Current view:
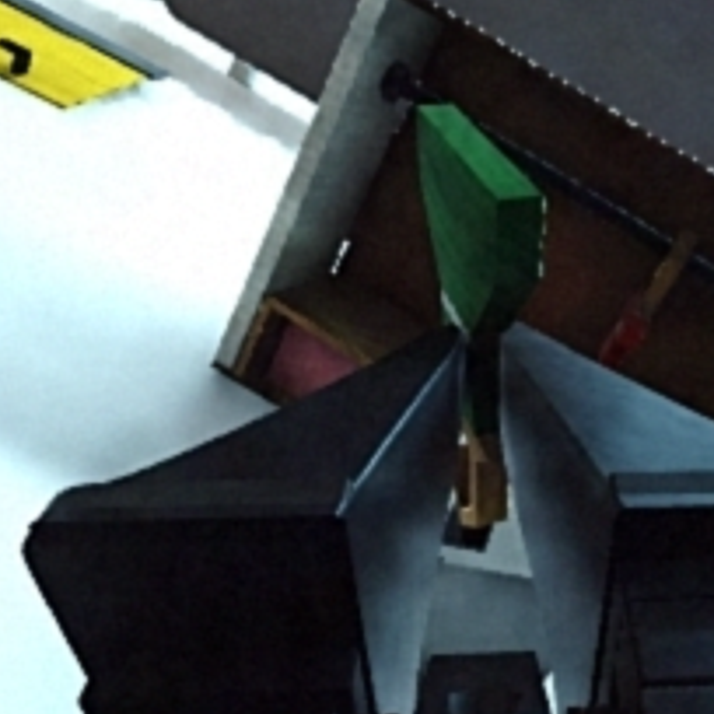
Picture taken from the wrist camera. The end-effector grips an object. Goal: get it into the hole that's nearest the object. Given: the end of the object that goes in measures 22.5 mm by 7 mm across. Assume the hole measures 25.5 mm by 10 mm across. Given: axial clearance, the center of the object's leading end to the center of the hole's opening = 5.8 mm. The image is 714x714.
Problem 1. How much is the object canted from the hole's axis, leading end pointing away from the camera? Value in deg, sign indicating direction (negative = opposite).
+1
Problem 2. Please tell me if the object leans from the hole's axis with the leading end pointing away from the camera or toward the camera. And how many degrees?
1 degree away
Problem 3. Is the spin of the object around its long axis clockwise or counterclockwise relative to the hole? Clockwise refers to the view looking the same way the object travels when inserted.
Counterclockwise
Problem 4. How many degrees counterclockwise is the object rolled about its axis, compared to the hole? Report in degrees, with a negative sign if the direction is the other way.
+33
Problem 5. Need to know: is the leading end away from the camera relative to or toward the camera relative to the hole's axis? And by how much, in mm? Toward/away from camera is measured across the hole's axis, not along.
11.2 mm toward
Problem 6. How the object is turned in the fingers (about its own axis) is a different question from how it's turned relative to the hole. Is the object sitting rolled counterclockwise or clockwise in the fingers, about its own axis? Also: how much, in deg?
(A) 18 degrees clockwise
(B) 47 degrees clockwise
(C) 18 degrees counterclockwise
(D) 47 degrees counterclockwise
C
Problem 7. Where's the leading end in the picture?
[476, 521]
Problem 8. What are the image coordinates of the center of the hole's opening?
[477, 504]
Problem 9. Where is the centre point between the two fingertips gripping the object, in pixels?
[483, 344]
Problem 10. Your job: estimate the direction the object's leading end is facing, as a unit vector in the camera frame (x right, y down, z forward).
[-0.05, 0.81, 0.58]
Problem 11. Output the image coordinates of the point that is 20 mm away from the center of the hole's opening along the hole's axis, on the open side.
[476, 440]
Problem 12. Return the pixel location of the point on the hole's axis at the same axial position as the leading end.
[476, 486]
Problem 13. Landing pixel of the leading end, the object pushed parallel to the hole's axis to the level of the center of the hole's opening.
[476, 539]
